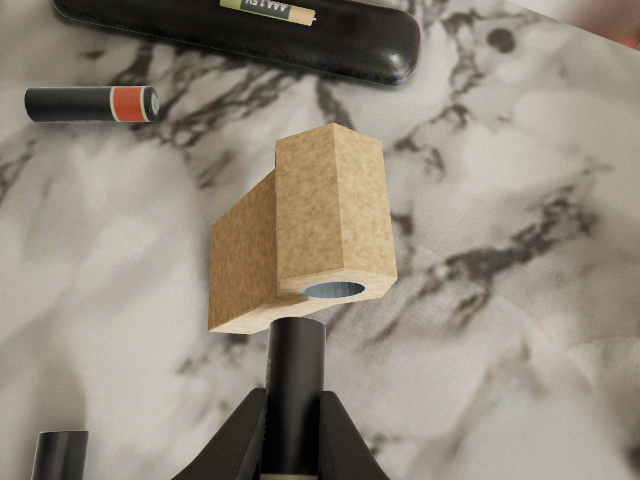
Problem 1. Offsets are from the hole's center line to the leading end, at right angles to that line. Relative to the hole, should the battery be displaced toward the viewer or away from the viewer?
Toward the viewer

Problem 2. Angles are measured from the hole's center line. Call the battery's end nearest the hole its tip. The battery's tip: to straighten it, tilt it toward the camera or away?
Toward, by 6°.

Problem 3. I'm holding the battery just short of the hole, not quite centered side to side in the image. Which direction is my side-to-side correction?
Rightward.

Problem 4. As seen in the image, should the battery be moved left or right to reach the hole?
Right

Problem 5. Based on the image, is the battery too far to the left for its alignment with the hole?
Yes

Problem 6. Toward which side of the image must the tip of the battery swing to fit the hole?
Left

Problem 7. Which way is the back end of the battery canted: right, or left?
It's canted left.

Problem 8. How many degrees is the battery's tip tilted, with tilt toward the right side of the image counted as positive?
5°
